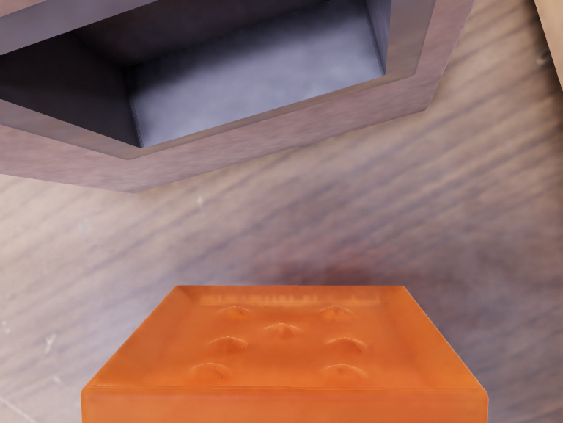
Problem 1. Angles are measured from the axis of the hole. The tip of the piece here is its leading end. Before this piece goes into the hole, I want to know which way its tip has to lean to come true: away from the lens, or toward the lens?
Away from the lens

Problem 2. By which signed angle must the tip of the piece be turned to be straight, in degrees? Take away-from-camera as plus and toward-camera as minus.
+12.1°

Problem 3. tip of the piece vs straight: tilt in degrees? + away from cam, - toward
-12.1°

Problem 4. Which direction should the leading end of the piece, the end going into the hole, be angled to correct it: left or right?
left

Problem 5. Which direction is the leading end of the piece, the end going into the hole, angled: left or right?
right

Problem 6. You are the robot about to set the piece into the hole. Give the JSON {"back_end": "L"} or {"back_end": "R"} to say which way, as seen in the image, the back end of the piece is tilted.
{"back_end": "L"}

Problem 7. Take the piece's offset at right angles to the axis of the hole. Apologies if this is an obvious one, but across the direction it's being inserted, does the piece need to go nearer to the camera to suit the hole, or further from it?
nearer

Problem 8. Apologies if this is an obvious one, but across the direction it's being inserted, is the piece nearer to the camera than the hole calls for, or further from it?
further

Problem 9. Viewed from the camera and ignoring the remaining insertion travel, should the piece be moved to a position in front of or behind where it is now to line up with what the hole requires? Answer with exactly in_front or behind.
in_front
